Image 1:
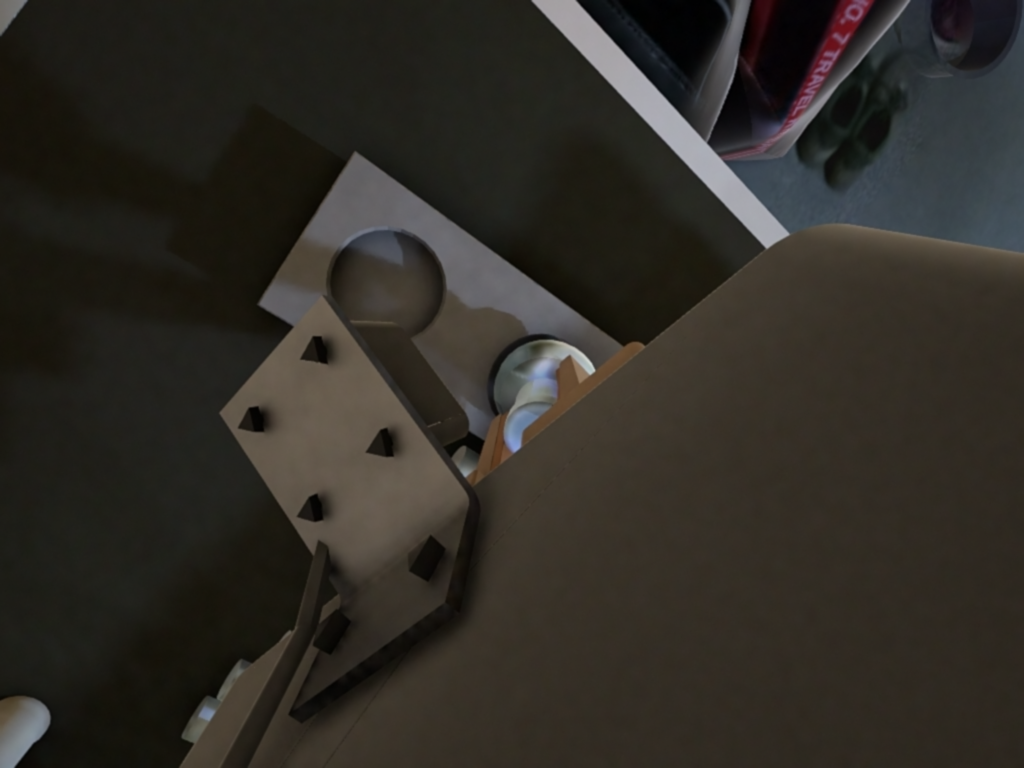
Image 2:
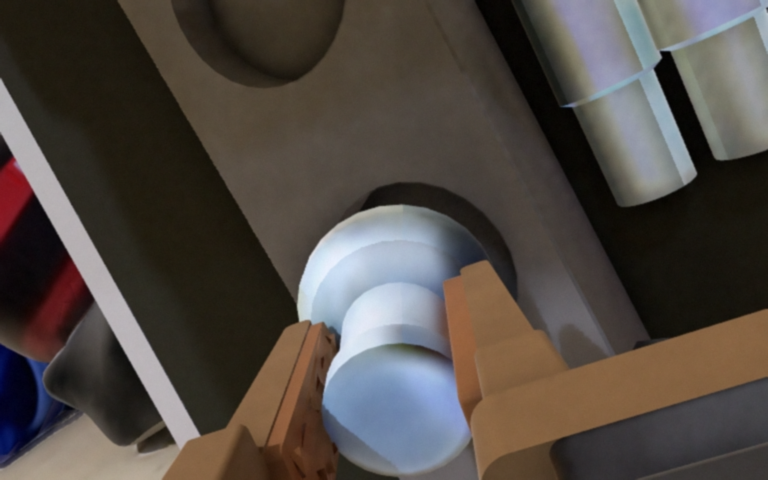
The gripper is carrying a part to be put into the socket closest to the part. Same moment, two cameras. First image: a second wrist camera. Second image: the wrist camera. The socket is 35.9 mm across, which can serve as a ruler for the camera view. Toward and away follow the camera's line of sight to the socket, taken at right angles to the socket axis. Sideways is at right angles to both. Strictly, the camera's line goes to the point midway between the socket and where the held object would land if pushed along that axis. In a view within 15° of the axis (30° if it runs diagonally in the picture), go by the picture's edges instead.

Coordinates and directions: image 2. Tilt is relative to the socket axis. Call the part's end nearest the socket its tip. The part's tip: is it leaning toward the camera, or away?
away
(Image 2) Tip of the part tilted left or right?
Left
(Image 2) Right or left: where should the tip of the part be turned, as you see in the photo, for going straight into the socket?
right
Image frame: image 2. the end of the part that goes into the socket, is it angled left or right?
left
